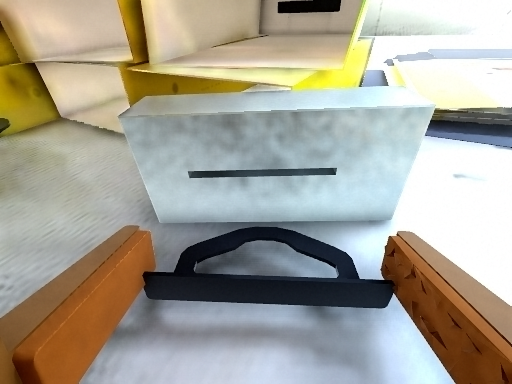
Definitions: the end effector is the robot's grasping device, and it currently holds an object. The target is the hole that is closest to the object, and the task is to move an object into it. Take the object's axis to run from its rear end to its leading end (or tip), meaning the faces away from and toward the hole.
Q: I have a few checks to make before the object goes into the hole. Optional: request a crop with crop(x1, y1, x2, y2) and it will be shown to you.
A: crop(70, 40, 380, 350)
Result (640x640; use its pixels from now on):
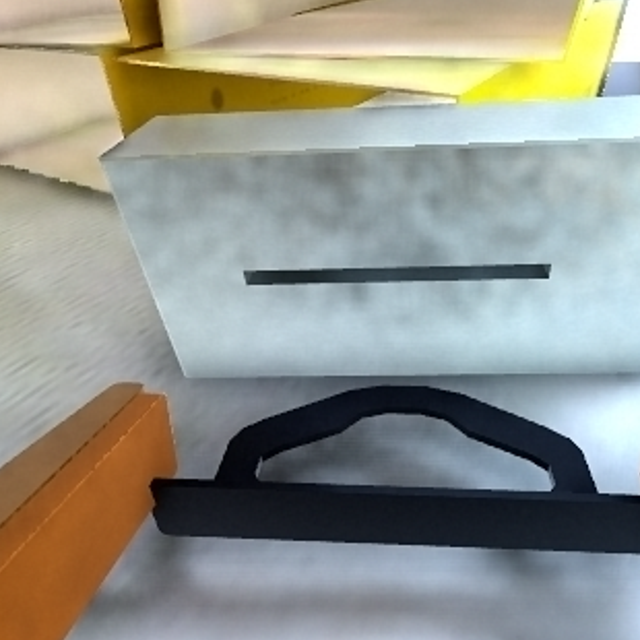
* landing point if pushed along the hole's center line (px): [404, 339]

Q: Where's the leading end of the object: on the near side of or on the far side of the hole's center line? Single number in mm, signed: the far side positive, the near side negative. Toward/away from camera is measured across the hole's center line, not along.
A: +14

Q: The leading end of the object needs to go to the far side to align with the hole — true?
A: no
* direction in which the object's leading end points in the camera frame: [0.05, -0.53, 0.85]

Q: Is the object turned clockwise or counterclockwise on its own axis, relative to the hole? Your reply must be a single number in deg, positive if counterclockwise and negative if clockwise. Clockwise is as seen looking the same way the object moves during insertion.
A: -2

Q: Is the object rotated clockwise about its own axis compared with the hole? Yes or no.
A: yes
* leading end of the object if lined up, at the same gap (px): [393, 321]
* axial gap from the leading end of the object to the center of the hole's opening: 13 mm
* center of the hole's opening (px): [394, 274]
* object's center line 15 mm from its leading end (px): [403, 459]
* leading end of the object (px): [404, 388]

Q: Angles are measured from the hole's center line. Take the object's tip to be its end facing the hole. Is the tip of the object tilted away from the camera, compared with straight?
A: Yes

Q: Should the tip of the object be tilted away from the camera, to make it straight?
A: No
